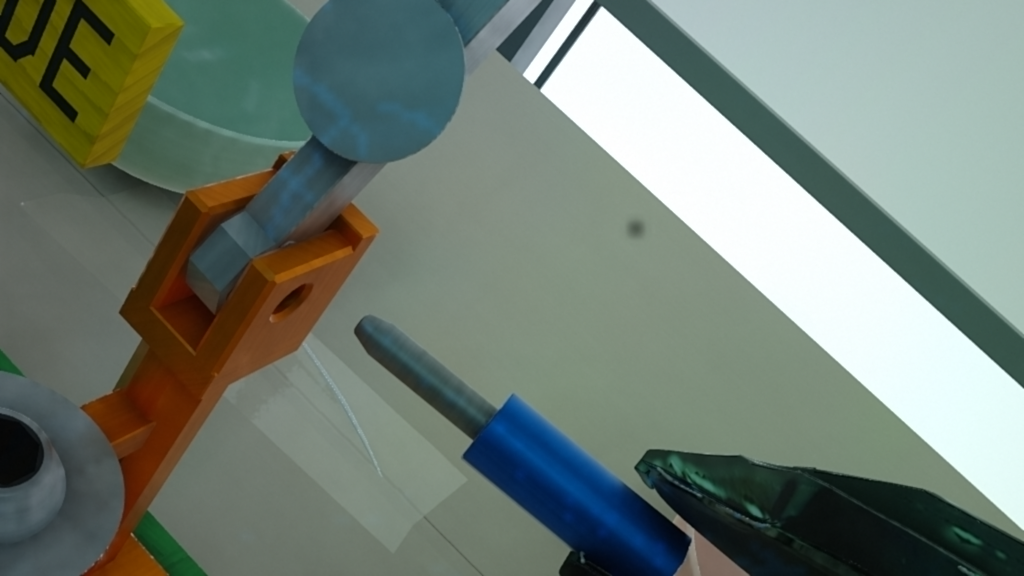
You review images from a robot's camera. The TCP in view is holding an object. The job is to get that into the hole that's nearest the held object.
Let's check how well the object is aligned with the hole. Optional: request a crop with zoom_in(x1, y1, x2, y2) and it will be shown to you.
zoom_in(160, 140, 540, 520)
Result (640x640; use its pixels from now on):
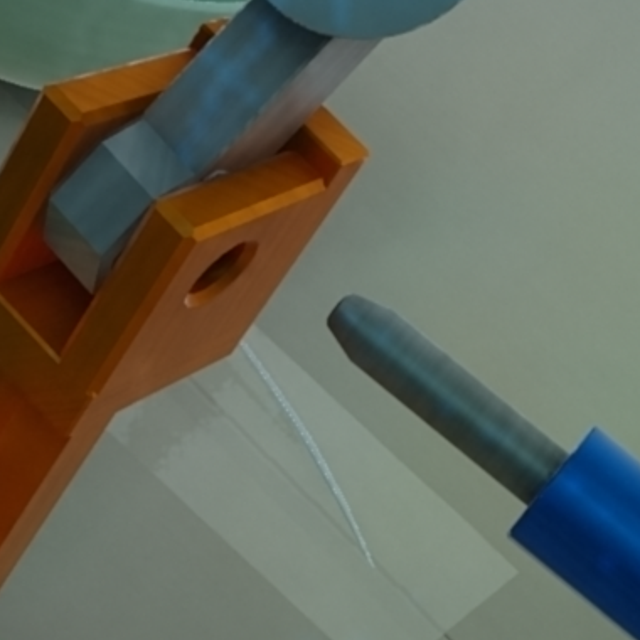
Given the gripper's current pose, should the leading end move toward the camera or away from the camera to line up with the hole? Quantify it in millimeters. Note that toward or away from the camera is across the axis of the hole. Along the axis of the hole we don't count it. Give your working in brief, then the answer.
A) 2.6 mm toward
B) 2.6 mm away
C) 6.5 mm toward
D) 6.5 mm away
Leading end at [337, 307], hole at [221, 272]
Gap along the axis ≈ 7.7 mm
Pushed straight in, it lands at [279, 246]
Its miss has a component of 20.0 px away from the camera
Scale that way ≈ 3.09 px/mm
Offset = 20.0 / 3.09 = 6.5 mm
Answer: C
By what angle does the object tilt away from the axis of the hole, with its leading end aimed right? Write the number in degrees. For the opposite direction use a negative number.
-7
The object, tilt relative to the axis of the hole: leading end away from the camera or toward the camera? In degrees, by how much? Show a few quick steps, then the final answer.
If it were straight, the object would be seen about 77° from end-on
It's seen about 81° from end-on
Its back end leans 81 - 77 = 4° away from the camera, so its leading end points toward the camera
Answer: toward, 4 deg
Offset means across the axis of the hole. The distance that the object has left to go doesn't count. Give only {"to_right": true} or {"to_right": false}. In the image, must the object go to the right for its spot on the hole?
{"to_right": false}
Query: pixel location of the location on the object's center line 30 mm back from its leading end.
[598, 521]
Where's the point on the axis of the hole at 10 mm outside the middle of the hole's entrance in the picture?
[300, 355]
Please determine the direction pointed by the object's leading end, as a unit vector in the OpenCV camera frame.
[-0.78, -0.63, 0.06]
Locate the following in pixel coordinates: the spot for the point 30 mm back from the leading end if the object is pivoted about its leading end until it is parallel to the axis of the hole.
[572, 550]
